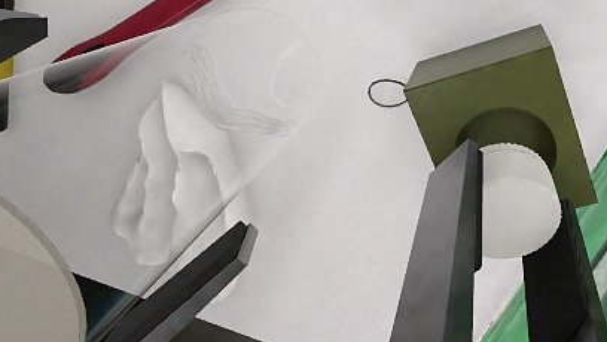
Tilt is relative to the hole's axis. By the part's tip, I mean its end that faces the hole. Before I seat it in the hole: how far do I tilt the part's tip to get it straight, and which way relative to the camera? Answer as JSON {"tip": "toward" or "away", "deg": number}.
{"tip": "away", "deg": 7}

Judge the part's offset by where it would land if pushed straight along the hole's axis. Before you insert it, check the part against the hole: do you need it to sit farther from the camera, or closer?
Closer

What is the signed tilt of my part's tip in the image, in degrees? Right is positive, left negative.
-5°

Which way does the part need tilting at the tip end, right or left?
Right

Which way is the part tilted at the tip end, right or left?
Left

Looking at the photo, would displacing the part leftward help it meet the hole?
No

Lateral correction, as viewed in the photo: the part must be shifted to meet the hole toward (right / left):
Right

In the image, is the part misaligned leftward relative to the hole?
Yes
